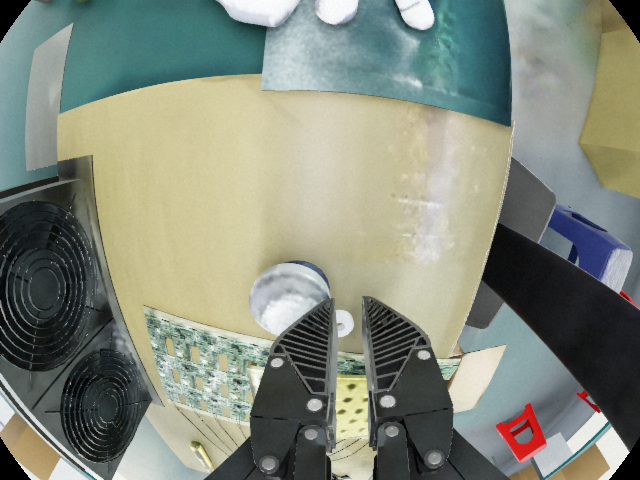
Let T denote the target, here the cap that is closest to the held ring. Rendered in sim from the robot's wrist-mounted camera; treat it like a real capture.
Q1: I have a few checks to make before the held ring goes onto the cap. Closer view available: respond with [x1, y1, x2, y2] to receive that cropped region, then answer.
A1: [230, 150, 490, 410]
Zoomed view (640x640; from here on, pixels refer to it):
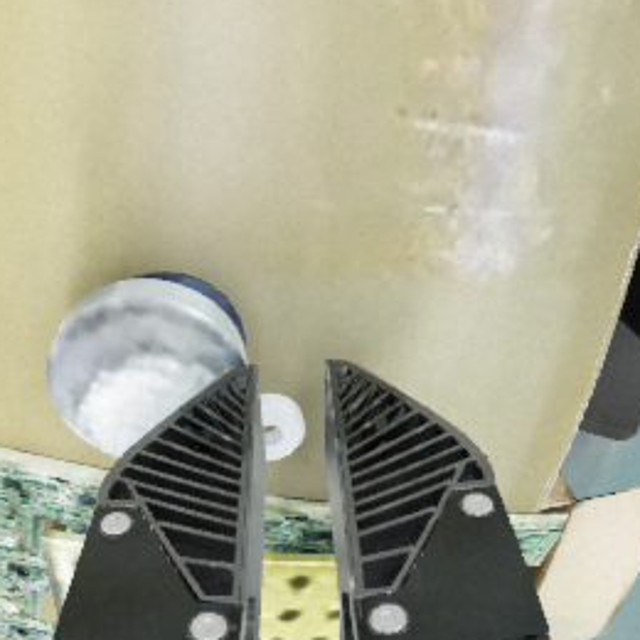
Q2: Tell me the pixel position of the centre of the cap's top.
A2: [145, 389]
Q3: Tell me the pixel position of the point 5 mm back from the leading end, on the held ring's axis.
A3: [269, 436]
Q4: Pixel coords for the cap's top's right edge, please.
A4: [248, 393]
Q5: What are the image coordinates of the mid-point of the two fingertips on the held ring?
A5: [267, 415]
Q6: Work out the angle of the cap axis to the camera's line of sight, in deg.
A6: 35 degrees
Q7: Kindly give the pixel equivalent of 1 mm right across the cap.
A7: 4.4
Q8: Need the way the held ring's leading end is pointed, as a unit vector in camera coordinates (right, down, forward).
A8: [-0.06, -0.33, 0.94]
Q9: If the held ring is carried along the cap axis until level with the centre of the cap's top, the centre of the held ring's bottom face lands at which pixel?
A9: [265, 410]
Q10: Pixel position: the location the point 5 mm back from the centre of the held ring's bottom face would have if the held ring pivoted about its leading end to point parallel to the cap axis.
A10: [267, 436]
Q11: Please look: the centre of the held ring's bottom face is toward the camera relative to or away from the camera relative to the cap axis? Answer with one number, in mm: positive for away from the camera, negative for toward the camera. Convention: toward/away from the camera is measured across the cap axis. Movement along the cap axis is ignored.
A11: 4.6
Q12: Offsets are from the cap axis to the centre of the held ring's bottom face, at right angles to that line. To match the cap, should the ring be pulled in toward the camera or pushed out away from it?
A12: Pulled in
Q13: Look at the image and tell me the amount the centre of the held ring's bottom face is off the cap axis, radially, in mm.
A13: 27.7 mm
